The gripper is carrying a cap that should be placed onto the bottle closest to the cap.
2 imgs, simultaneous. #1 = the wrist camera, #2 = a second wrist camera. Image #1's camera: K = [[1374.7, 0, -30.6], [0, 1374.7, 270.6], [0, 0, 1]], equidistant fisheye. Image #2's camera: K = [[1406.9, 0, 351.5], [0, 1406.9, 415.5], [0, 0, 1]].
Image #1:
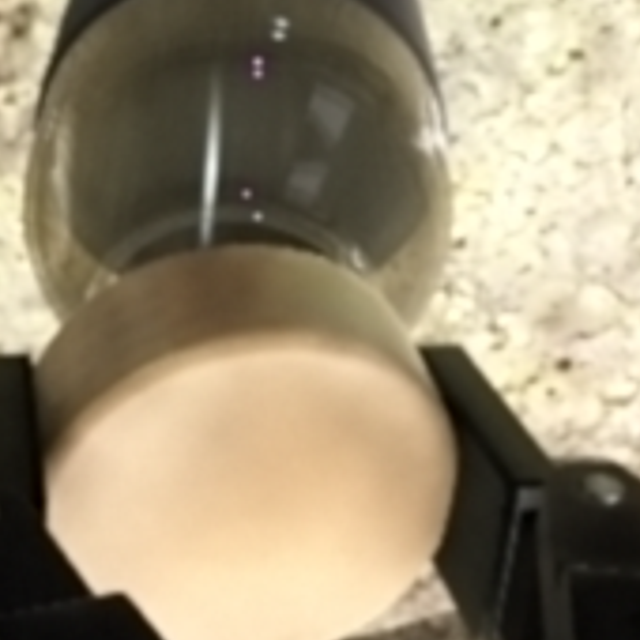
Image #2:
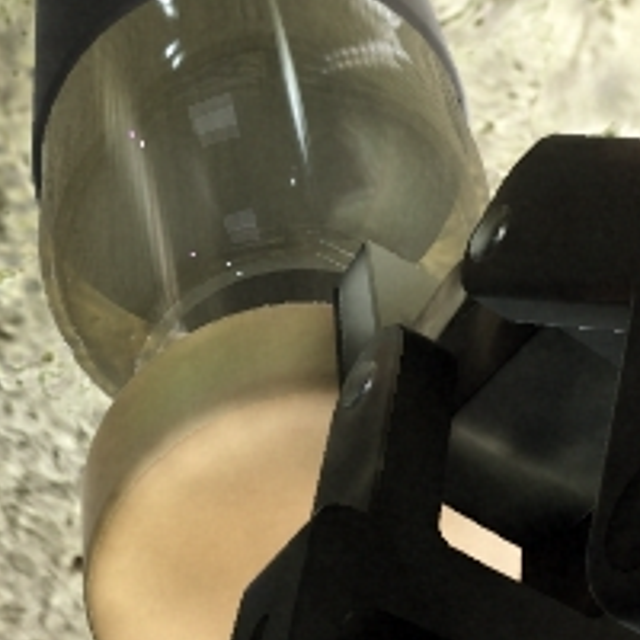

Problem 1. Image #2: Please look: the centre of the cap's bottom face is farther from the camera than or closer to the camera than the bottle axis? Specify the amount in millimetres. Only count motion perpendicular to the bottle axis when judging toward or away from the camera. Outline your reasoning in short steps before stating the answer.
Image #2: leading end at (288, 483), bottle at (291, 382)
Image #1: leading end at (220, 412), bottle at (230, 335)
Let g be the gap along the axis, d the offset away from image #2's camera, and s the offset to the right in image #2
s ≈ -2.5 mm
In image #2 it looks 12.0 mm out along the axis: 0.67 g + 0.75 d + 0.01 s = 12.0
In image #1 it looks -0.7 mm across the axis (right is positive): -0.8 d + 0.6 s = -0.7
Solving: g = 19.1 mm, d = -1.0 mm
Final answer: closer, 1.0 mm

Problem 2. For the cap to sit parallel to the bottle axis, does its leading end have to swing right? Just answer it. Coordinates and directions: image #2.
yes

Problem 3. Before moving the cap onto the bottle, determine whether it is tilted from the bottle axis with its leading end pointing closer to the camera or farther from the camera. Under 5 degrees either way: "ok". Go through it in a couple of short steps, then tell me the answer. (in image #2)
Leading end at (288, 483)
10 mm back along its center line: (301, 530)
If it were straight, that would be at (298, 544)
The difference has a component of 11.5 px closer to the camera
At about 5.79 px/mm, that's 11.5 / 5.79 = 2.0 mm
Its tail end leans asin(2.0 / 10) = 12° that way, so its leading end points farther from the camera
Final answer: farther
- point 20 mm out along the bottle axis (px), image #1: (224, 432)
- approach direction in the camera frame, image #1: [0.19, -0.57, 0.80]
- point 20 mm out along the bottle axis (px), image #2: (310, 490)
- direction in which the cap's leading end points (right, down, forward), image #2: [-0.19, -0.50, 0.84]
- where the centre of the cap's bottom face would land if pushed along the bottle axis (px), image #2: (271, 380)
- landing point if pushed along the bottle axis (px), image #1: (226, 320)

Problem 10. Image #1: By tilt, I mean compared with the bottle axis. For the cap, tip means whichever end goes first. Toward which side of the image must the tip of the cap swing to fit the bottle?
Right

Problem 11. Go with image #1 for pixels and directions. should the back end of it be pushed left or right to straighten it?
left

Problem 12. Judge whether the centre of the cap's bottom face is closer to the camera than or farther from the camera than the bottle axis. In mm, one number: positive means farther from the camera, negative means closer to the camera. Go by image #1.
-2.6

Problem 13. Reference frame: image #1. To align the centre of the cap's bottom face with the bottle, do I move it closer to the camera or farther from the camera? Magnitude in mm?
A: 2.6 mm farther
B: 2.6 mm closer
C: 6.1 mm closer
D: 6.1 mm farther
A
